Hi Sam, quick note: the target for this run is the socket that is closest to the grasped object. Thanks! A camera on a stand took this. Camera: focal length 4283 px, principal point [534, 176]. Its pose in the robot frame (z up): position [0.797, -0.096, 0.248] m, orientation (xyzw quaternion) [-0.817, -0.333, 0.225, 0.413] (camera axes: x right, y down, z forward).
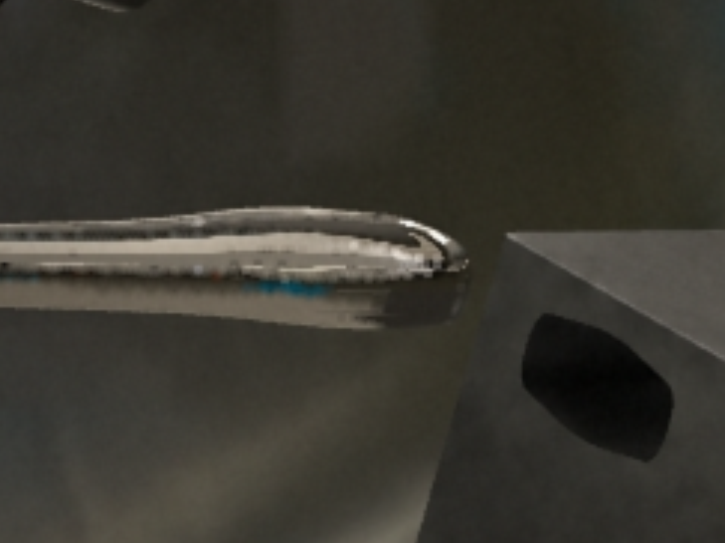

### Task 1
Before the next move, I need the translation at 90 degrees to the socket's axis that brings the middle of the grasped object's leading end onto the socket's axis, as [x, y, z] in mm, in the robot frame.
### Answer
[9.5, -5.4, -10.1]
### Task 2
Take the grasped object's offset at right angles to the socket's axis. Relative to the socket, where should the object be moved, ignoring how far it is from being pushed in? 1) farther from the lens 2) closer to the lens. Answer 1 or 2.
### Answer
2
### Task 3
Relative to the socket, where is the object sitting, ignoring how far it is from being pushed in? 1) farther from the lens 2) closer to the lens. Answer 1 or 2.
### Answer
1
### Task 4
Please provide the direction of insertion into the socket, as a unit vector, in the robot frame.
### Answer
[0.00, 0.88, -0.47]
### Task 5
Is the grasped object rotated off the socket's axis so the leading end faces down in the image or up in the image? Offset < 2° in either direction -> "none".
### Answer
none
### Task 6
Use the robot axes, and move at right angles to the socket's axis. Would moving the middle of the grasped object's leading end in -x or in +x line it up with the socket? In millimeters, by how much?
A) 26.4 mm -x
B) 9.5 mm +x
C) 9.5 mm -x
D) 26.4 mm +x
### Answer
B
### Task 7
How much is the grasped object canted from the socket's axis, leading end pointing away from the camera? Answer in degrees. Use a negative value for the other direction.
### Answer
1
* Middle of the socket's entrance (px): [595, 386]
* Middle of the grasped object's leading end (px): [444, 268]
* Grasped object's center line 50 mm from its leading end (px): [116, 265]
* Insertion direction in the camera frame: [0.69, 0.00, 0.73]
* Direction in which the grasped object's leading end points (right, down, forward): [0.68, 0.02, 0.73]
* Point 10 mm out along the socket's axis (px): [537, 389]
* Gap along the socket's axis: 20.3 mm
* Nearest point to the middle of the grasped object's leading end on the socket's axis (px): [474, 392]
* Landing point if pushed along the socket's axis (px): [566, 265]
